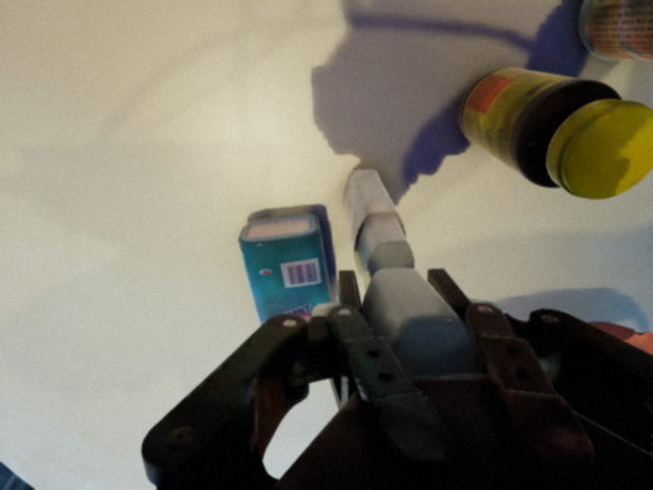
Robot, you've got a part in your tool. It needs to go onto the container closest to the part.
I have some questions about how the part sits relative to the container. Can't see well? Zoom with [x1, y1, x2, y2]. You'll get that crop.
[270, 190, 530, 450]
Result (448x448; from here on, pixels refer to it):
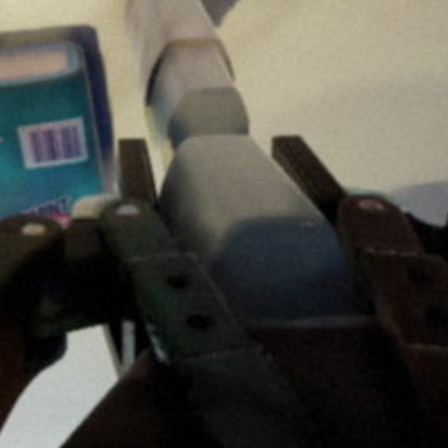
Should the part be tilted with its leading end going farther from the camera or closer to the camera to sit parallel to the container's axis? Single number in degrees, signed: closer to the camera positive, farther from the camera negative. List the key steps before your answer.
Leading end at (215, 225)
30 mm back along its center line: (252, 296)
If it were straight, that would be at (247, 329)
The difference has a component of 26.2 px closer to the camera
At about 3.46 px/mm, that's 26.2 / 3.46 = 7.6 mm
Its rear end leans asin(7.6 / 30) = 15° that way, so its leading end points farther from the camera
So: +15
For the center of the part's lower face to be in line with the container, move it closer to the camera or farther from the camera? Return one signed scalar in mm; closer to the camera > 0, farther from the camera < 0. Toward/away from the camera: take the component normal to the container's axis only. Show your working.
Leading end at (215, 225), container at (206, 148)
Gap along the axis ≈ 33.4 mm
Pushed straight on, it lands at (190, 145)
Its miss has a component of 8.3 px closer to the camera
Scale that way ≈ 2.84 px/mm
Offset = 8.3 / 2.84 = 2.9 mm
So: -2.9
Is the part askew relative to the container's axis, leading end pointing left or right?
left
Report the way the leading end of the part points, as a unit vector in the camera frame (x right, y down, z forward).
[-0.05, -0.25, 0.97]
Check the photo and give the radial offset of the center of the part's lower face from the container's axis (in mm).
5.0
